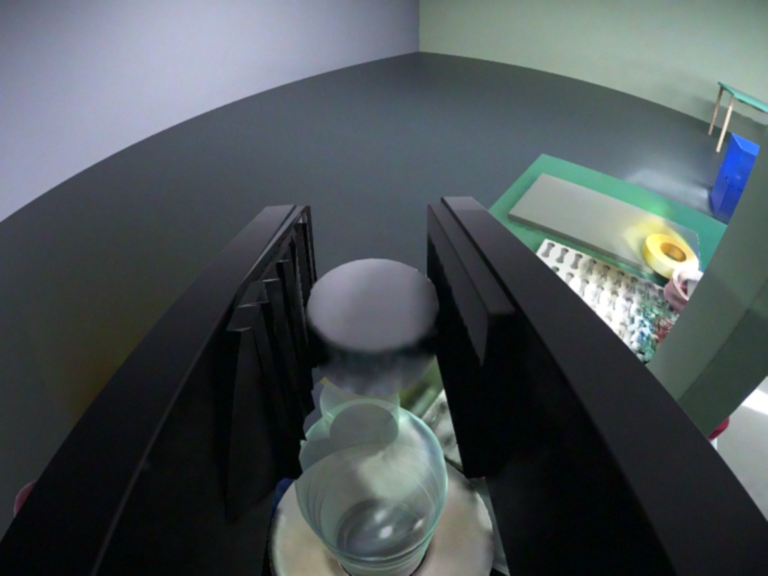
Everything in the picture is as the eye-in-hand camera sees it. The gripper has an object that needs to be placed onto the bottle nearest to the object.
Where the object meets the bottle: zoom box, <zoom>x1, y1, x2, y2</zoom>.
<zoom>260, 160, 590, 490</zoom>
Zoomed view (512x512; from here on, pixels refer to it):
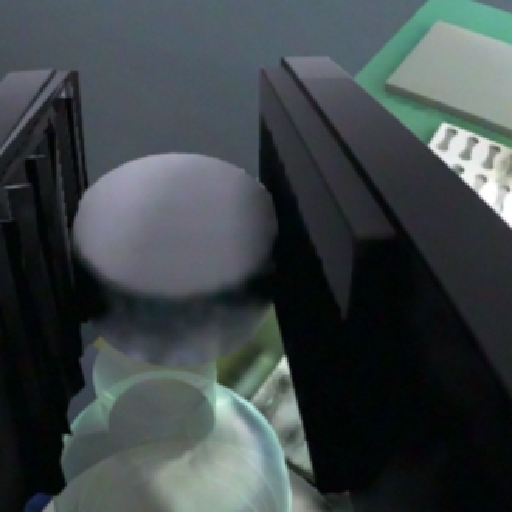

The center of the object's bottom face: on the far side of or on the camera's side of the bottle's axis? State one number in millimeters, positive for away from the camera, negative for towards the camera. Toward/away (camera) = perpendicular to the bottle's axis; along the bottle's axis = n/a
-7.1

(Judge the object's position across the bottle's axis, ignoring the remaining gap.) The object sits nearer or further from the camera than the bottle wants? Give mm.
Nearer, 7.1 mm.

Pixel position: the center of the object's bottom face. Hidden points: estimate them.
(178, 290)

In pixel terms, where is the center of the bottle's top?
(154, 370)

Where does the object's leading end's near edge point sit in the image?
(188, 370)

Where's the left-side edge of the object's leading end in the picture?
(84, 298)

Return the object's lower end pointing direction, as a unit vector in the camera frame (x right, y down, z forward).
[0.01, 0.73, 0.68]

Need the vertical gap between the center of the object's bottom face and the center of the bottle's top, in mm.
30.1 mm

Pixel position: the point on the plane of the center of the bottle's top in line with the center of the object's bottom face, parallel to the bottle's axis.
(185, 402)

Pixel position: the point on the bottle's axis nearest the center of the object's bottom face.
(139, 254)

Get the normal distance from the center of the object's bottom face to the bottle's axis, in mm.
8.6 mm
